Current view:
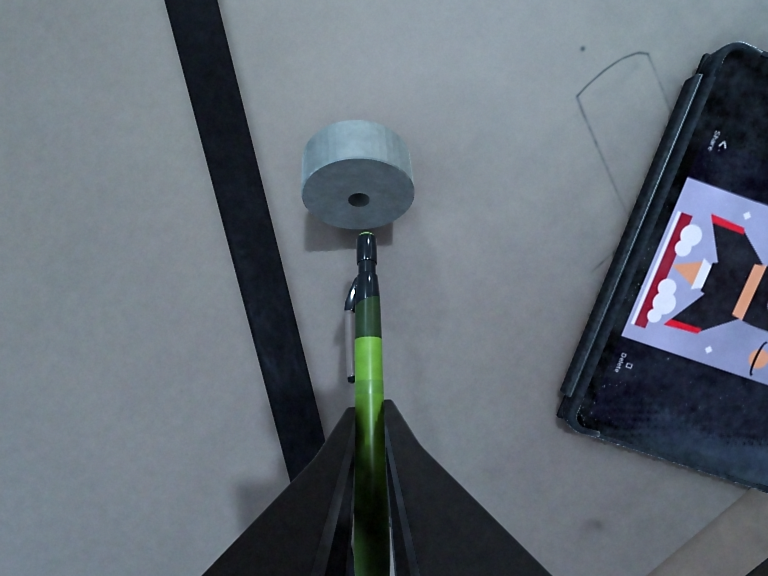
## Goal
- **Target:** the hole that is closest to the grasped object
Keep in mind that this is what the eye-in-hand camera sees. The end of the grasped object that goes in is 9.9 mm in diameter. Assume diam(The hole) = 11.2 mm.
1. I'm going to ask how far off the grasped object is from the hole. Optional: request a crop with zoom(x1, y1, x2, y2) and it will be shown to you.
zoom(310, 150, 450, 290)
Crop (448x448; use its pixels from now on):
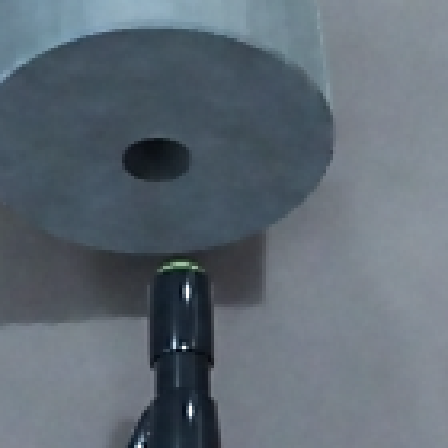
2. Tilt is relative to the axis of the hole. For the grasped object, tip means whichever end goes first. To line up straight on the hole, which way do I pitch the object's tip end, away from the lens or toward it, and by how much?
Toward the lens, 4°
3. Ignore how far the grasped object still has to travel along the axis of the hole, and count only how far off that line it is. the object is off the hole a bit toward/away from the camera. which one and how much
away, 2.1 mm
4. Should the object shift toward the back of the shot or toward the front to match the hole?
Toward the front
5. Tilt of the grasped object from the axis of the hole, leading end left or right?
right
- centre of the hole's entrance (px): (157, 160)
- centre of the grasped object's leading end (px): (180, 274)
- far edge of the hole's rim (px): (158, 182)
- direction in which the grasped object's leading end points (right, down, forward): [-0.04, -0.91, 0.41]
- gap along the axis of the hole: 19.4 mm
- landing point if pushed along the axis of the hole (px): (174, 168)
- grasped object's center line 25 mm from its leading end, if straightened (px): (189, 426)
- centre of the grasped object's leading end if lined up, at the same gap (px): (162, 267)
